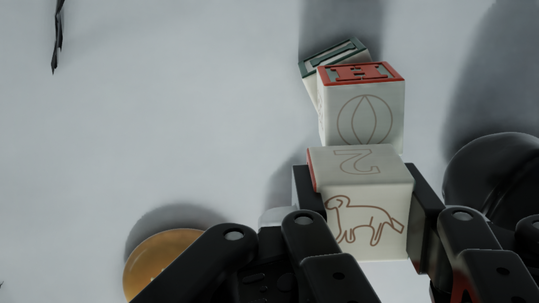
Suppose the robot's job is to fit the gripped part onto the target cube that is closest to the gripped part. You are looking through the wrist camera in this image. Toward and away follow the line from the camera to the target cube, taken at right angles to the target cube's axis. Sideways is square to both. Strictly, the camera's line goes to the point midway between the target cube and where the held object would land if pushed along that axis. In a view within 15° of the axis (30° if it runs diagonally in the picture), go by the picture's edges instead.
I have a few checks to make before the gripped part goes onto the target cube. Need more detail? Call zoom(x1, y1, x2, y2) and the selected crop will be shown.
zoom(260, 20, 510, 270)
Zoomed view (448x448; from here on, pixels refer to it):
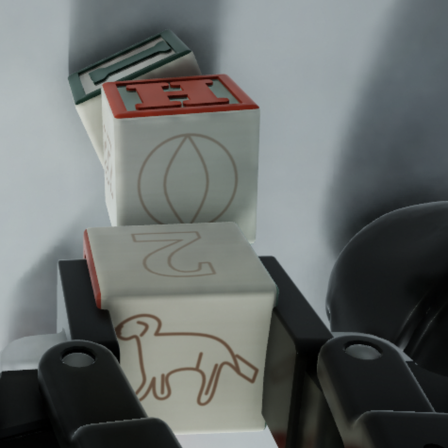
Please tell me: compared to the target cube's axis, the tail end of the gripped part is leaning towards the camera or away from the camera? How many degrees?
0°
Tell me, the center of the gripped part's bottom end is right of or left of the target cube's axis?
Left
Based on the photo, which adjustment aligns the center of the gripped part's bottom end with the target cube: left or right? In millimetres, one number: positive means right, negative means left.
+14.1
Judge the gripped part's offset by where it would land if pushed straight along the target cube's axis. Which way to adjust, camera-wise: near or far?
Near.
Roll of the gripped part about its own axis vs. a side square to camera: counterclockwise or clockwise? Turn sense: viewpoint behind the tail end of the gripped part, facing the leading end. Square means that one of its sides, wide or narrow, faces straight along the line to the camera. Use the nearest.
Clockwise
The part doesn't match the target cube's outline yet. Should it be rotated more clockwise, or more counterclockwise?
It should be rotated more counterclockwise.
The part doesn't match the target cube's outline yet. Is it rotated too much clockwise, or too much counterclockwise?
It's rotated too much clockwise.
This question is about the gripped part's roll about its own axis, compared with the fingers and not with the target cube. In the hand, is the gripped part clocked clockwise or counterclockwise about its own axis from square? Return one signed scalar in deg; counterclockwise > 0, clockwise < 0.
+1
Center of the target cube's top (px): [187, 183]
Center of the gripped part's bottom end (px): [157, 289]
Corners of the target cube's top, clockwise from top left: [113, 116], [262, 105], [257, 246], [117, 256]
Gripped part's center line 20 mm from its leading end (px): [175, 336]
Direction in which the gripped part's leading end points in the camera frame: [-0.02, -0.38, 0.92]
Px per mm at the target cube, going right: 4.9
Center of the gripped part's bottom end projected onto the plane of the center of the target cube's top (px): [151, 270]
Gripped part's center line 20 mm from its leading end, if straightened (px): [174, 337]
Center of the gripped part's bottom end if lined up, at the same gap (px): [196, 199]
